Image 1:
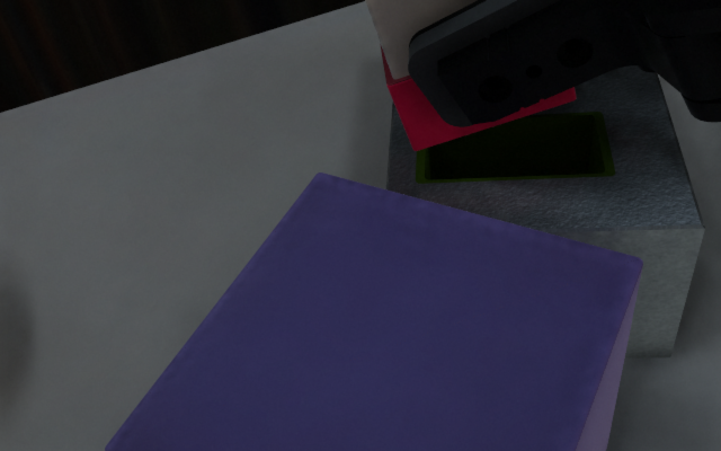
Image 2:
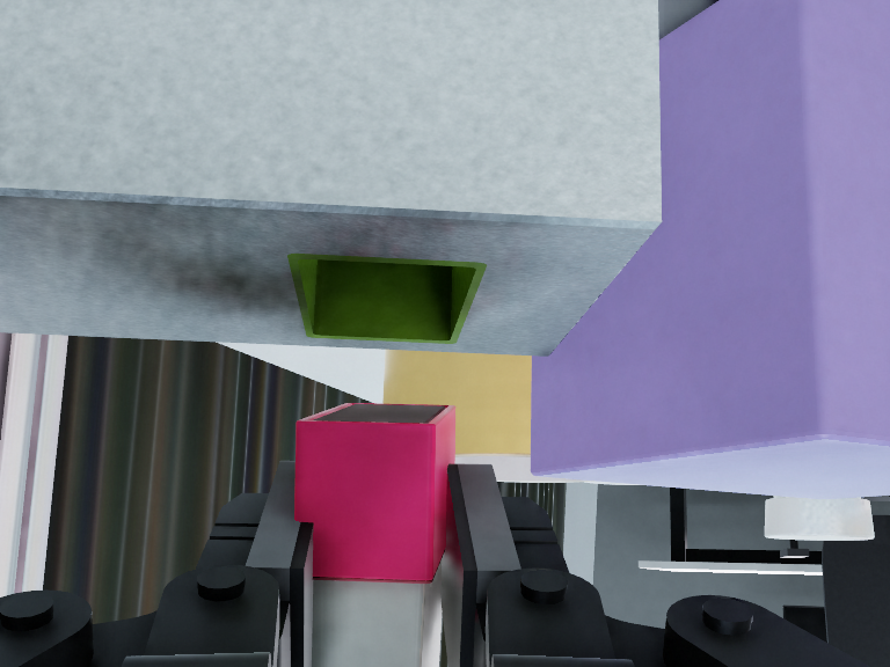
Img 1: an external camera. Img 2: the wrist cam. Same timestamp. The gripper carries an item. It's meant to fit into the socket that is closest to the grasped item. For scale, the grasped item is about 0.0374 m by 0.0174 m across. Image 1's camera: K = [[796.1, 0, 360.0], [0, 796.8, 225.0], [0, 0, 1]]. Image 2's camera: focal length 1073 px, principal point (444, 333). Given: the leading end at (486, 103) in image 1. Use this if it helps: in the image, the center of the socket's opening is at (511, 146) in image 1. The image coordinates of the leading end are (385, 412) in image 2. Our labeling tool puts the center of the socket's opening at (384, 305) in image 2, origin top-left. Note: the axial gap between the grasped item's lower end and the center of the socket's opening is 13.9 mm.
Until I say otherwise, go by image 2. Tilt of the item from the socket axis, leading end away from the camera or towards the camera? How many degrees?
Towards, 13°
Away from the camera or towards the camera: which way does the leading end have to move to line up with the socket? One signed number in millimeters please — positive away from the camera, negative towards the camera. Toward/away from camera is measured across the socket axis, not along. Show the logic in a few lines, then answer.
Image 2: leading end at (385, 412), socket at (384, 305)
Image 1: leading end at (486, 103), socket at (511, 146)
Let g be the gap along the axis, d the offset away from image 2's camera, and s the offset to the right in image 2
s ≈ 0.7 mm
In image 2 it looks 14.9 mm out along the axis: 0.97 g + 0.25 d = 14.9
In image 1 it looks -5.6 mm across the axis (right is positive): -1.0 d + 0.08 s = -5.6
Solving: g = 13.9 mm, d = 5.7 mm
Answer: -5.7
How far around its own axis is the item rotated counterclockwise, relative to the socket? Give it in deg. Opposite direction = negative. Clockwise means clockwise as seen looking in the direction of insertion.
8
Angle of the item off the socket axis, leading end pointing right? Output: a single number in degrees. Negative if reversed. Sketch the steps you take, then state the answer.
Leading end at (385, 412)
30 mm back along its center line: (381, 626)
If it were straight, that would be at (375, 634)
The difference has a component of 5.4 px right
At about 7.32 px/mm, that's 5.4 / 7.32 = 0.7 mm
Its rear end leans asin(0.7 / 30) = 1° that way, so its leading end points left
Answer: -1
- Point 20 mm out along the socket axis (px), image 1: (512, 78)
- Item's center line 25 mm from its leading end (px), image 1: (459, 12)
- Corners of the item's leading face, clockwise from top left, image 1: (405, 106), (558, 55), (577, 100), (413, 152)
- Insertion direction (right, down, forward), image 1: [0.12, 0.69, 0.71]
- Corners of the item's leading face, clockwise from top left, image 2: (294, 420), (346, 402), (456, 405), (435, 424)
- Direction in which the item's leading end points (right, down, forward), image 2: [0.02, -1.00, 0.00]
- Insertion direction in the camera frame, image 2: [0.03, -0.97, 0.22]
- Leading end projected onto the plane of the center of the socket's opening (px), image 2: (389, 315)
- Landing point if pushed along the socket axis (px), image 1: (487, 149)
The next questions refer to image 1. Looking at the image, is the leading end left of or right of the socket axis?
Left
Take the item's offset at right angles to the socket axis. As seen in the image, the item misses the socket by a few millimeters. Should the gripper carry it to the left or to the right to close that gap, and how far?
To the right, 5.6 mm
